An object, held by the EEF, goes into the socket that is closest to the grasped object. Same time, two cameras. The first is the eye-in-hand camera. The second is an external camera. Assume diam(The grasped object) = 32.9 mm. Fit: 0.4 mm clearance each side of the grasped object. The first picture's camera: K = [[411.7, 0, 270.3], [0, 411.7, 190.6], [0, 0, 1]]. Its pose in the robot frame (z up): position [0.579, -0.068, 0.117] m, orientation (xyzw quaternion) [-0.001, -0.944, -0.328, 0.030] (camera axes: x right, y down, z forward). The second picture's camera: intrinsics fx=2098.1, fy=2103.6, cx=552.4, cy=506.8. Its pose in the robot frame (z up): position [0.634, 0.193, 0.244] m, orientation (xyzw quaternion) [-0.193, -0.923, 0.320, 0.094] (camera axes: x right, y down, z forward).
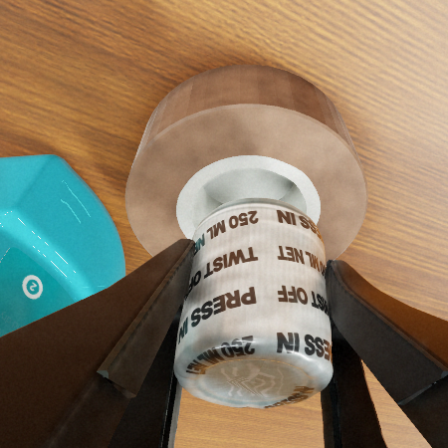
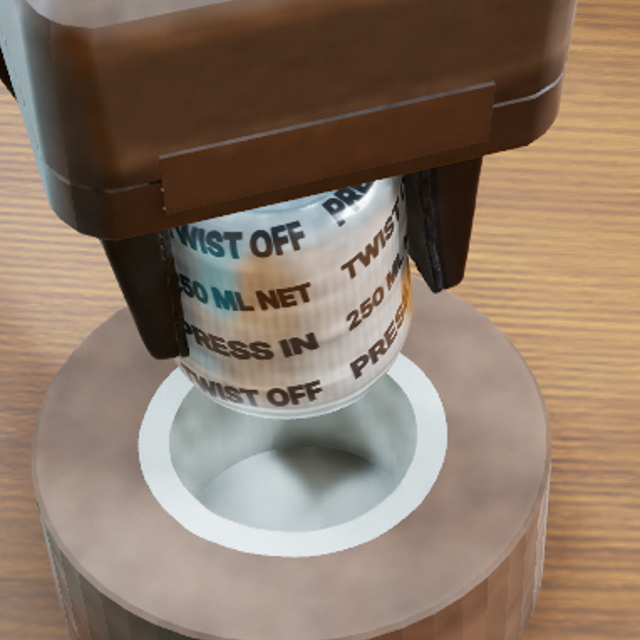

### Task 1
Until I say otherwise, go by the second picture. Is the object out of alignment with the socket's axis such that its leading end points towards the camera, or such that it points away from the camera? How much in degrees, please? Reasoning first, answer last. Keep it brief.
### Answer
If it were straight, the object would be seen about 44° from end-on
It's seen about 37° from end-on
Its tail end leans 44 - 37 = 7° towards the camera, so its leading end points away from the camera
=> Away, 7°
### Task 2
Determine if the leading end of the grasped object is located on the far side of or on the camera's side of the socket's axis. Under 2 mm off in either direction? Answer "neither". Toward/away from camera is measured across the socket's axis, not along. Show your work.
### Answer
The second picture: leading end at (290, 328), socket at (293, 434)
The first picture: leading end at (258, 237), socket at (249, 214)
Let g be the gap along the axis, d the offset away from the second picture's camera, and s the offset to the right in the second picture
s ≈ 0.5 mm
In the second picture it looks 14.0 mm out along the axis: 0.66 g + 0.76 d = 14.0
In the first picture it looks 6.0 mm out along the axis: 0.66 g - 0.71 d + 0.22 s = 6.0
Solving: g = 14.9 mm, d = 5.5 mm
=> Far side
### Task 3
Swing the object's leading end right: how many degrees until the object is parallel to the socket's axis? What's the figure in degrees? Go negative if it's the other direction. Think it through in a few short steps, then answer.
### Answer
Leading end at (290, 328)
20 mm back along its center line: (279, 230)
If it were straight, that would be at (282, 217)
The difference has a component of 3.7 px left
At about 8.07 px/mm, that's 3.7 / 8.07 = 0.5 mm
Its tail end leans asin(0.5 / 20) = 1° that way, so its leading end points right
=> -1
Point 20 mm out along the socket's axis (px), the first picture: (250, 266)
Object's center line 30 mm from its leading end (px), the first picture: (254, 351)
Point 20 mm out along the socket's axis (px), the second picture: (286, 333)
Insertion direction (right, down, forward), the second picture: [-0.05, 0.63, 0.78]
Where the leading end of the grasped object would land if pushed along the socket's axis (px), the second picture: (295, 403)
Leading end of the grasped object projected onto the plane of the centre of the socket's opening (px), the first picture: (256, 200)
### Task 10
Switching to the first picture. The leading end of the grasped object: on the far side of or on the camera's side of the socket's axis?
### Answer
Camera's side
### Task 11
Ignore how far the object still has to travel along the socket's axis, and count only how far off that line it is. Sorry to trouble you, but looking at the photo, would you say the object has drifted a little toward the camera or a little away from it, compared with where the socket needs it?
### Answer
toward
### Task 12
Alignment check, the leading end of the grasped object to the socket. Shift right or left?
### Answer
Left
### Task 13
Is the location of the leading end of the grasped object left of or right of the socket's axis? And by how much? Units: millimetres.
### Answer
Right, 2.2 mm
